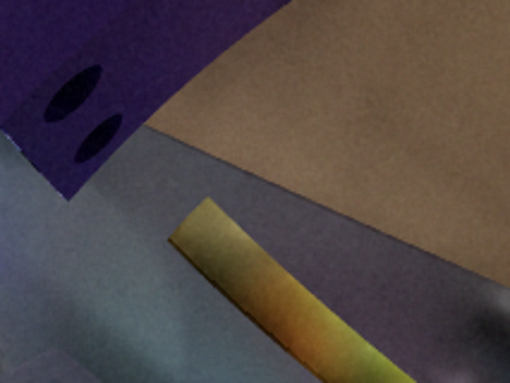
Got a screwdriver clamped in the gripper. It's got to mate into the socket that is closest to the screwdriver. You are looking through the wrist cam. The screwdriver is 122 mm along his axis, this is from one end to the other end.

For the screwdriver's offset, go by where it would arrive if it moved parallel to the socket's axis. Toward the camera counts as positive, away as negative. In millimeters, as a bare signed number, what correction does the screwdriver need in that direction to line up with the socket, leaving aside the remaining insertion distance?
2.0
